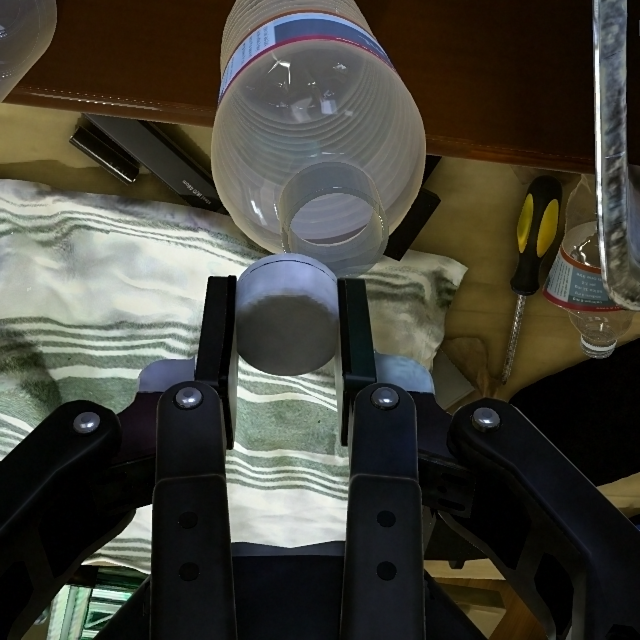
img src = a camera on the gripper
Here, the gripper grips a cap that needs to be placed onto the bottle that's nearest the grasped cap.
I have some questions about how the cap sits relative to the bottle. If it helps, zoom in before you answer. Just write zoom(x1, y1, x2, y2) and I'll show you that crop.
zoom(100, 60, 480, 440)
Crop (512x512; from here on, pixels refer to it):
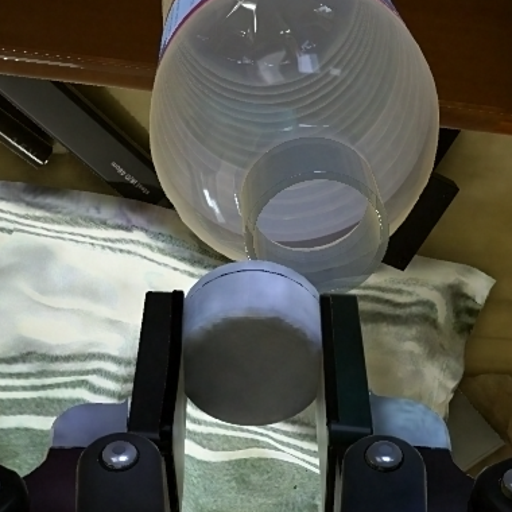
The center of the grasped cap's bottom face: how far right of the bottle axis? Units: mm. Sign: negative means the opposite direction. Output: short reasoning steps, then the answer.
Leading end at (253, 321), bottle at (317, 239)
Gap along the axis ≈ 3.2 mm
Pushed straight on, it lands at (252, 311)
Its miss has a component of 74.5 px left
Scale that way ≈ 5.51 px/mm
Offset = 74.5 / 5.51 = 13.5 mm
Answer: -13.5
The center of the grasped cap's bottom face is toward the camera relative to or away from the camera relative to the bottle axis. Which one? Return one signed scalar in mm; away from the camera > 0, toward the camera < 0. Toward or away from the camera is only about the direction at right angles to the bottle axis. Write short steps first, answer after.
Leading end at (253, 321), bottle at (317, 239)
Gap along the axis ≈ 3.2 mm
Pushed straight on, it lands at (252, 311)
Its miss has a component of 62.7 px away from the camera
Scale that way ≈ 4.81 px/mm
Offset = 62.7 / 4.81 = 13.0 mm
Answer: 13.0
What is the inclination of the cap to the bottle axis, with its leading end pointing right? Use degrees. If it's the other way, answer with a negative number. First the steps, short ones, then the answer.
Leading end at (253, 321)
10 mm back along its center line: (252, 353)
If it were straight, that would be at (255, 351)
The difference has a component of 3.6 px left
At about 5.74 px/mm, that's 3.6 / 5.74 = 0.6 mm
Its tail end leans asin(0.6 / 10) = 3° that way, so its leading end points right
Answer: 3
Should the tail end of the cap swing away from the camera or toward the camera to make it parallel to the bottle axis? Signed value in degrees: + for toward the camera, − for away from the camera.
2
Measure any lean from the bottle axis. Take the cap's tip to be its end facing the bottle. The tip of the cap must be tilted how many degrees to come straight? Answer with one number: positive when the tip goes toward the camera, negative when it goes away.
-2°
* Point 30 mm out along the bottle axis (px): (336, 328)
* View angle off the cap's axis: 34°
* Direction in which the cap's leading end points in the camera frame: [-0.02, -0.58, 0.81]
